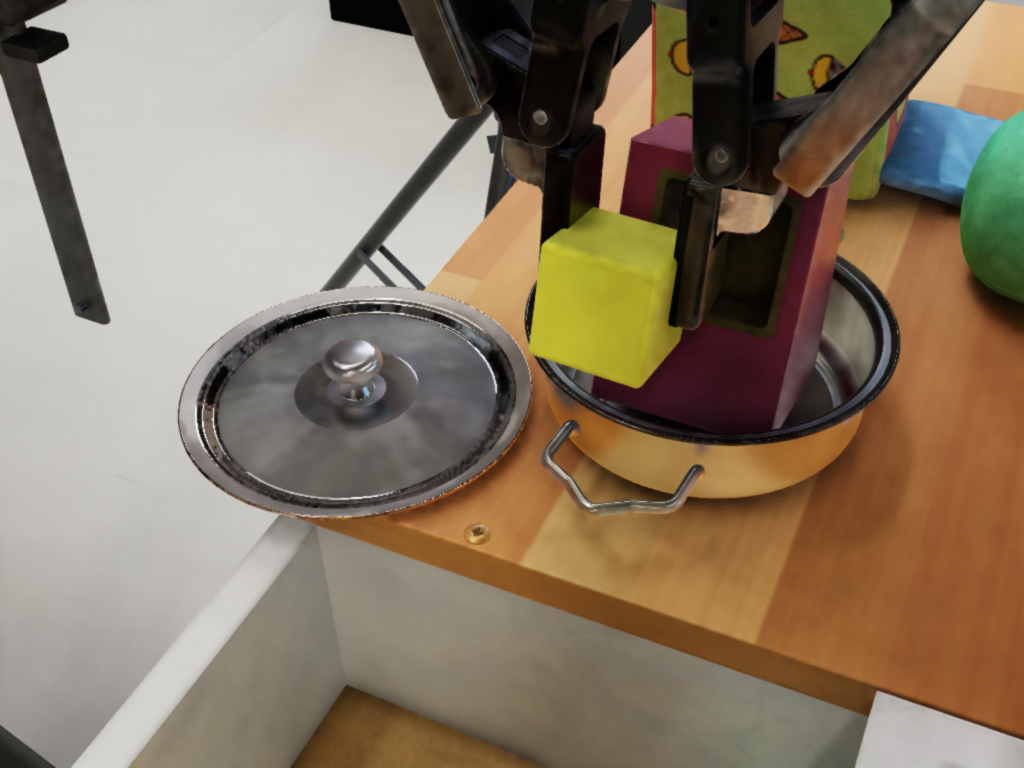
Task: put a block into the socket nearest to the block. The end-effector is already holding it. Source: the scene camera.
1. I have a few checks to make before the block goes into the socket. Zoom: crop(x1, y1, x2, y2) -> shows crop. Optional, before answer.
crop(510, 0, 950, 440)
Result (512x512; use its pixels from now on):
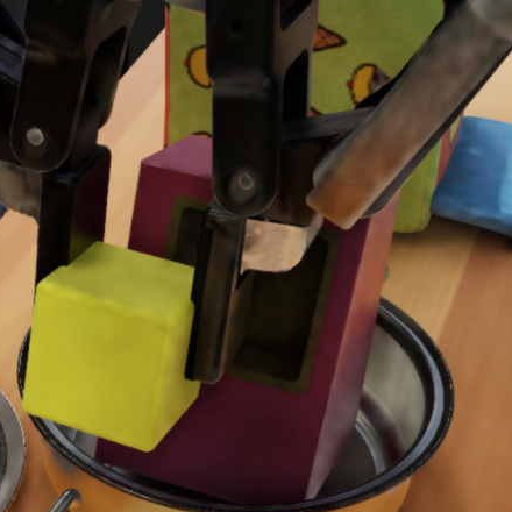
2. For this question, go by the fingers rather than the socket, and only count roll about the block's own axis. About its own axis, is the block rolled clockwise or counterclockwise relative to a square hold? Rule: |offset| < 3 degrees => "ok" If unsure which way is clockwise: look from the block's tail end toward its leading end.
ok
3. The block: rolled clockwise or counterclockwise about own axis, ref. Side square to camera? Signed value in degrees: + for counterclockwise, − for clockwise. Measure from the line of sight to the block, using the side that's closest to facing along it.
+33
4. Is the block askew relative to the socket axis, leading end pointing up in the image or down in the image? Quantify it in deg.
up, 5 degrees
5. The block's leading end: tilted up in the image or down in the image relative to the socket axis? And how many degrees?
up, 5 degrees
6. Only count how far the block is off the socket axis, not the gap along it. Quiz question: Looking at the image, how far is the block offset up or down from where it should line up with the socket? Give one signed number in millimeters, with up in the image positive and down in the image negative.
-5 mm
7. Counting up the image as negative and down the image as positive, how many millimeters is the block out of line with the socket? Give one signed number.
+5 mm
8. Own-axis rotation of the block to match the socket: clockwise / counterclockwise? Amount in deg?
counterclockwise, 1 degree
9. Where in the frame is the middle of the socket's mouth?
[240, 295]
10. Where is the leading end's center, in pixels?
[146, 318]
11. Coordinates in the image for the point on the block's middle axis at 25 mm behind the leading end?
[101, 361]
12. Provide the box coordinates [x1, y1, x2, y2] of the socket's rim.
[158, 205, 330, 384]
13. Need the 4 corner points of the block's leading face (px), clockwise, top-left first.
[93, 236], [223, 272], [198, 399], [75, 360]
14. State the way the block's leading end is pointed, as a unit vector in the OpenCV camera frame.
[0.44, -0.42, 0.80]
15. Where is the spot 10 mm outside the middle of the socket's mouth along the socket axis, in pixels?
[227, 307]
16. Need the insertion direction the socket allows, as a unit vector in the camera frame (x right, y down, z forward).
[0.42, -0.35, 0.84]
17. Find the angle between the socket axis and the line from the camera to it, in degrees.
21 degrees
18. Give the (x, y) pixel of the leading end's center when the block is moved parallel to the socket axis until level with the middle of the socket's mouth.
[160, 307]
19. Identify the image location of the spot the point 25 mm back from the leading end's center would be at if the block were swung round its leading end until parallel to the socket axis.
[104, 352]
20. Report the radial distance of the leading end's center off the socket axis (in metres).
0.018 m
